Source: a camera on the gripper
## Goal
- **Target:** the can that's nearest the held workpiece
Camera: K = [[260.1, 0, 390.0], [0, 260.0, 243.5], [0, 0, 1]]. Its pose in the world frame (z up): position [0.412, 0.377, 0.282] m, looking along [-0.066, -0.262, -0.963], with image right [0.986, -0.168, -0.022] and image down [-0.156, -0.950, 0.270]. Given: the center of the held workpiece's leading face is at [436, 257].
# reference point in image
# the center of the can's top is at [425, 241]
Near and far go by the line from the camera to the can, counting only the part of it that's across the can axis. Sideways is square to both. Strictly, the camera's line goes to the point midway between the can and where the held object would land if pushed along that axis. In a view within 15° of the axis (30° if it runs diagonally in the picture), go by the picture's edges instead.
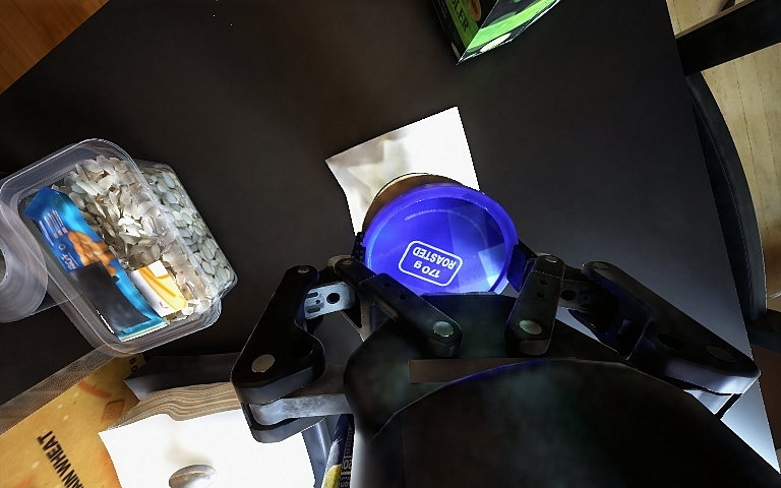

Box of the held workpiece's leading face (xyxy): [360, 182, 512, 315]
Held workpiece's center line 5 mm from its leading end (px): [438, 262]
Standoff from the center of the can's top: 17.2 mm
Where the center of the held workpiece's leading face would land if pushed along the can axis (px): [432, 249]

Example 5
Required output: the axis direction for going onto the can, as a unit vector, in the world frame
[0.00, 0.00, -1.00]

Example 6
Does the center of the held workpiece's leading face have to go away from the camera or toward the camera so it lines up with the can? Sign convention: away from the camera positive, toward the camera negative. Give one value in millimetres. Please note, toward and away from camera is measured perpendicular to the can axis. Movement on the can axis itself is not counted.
-6.6

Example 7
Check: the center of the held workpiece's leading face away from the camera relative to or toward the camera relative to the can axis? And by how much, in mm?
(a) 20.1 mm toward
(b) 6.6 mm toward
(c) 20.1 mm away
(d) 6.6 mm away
d

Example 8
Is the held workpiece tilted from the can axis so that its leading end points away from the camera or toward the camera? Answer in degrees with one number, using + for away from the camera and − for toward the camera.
-11.4

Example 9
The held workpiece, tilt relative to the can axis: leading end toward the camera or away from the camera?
Toward

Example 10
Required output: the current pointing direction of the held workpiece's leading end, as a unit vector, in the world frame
[-0.01, 0.20, -0.98]

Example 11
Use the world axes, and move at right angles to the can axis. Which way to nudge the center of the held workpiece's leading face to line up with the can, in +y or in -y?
+y

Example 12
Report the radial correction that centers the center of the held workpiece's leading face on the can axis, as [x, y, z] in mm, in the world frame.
[-3.8, 5.8, 0.0]
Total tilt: 11.7°
